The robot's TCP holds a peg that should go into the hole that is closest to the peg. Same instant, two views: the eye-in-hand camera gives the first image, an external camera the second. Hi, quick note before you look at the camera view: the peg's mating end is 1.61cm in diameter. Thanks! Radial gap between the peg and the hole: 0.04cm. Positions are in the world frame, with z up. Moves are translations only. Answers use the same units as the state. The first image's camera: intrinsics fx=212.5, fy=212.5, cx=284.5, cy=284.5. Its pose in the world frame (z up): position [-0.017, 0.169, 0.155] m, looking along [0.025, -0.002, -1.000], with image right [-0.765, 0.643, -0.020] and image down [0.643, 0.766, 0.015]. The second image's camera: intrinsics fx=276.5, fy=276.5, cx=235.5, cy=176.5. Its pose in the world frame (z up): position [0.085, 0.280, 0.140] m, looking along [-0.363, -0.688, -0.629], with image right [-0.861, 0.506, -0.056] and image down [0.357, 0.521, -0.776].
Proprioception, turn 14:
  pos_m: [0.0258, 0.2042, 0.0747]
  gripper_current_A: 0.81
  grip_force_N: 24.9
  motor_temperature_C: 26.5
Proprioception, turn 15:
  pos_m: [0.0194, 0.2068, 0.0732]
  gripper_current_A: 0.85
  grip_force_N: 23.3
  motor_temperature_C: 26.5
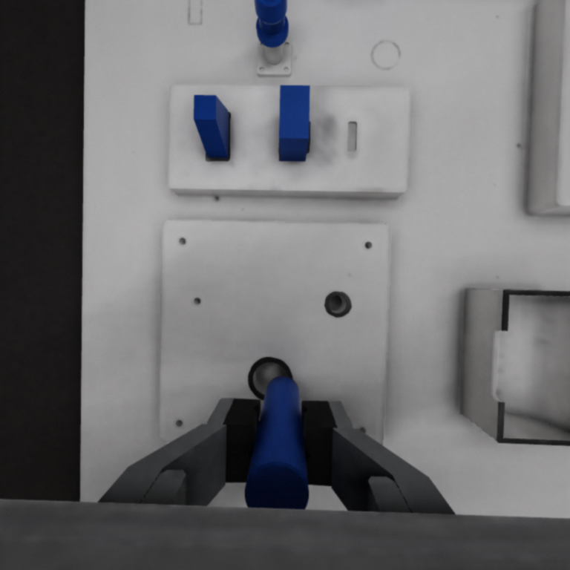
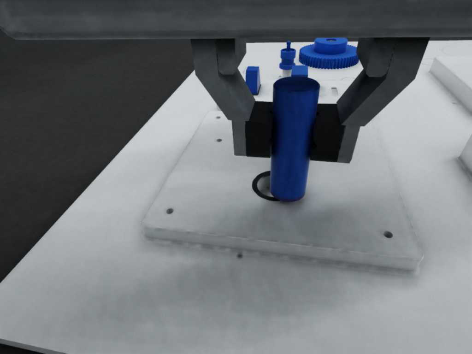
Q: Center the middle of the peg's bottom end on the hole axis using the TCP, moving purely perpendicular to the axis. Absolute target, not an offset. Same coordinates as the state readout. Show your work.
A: Now at [0.0194, 0.2068, 0.0732]
Move by [0.0012, -0.0079, 0.0000]
x: 0.0194 + 0.0012 = 0.0206
y: 0.2068 - 0.0079 = 0.1989
z: 0.0732 + 0.0000 = 0.0732
=> [0.0206, 0.1989, 0.0732]
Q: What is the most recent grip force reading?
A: 23.3 N
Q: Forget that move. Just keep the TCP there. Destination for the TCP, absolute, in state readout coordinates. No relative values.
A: [0.0194, 0.2068, 0.0732]
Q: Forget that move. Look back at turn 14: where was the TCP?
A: [0.0258, 0.2042, 0.0747]
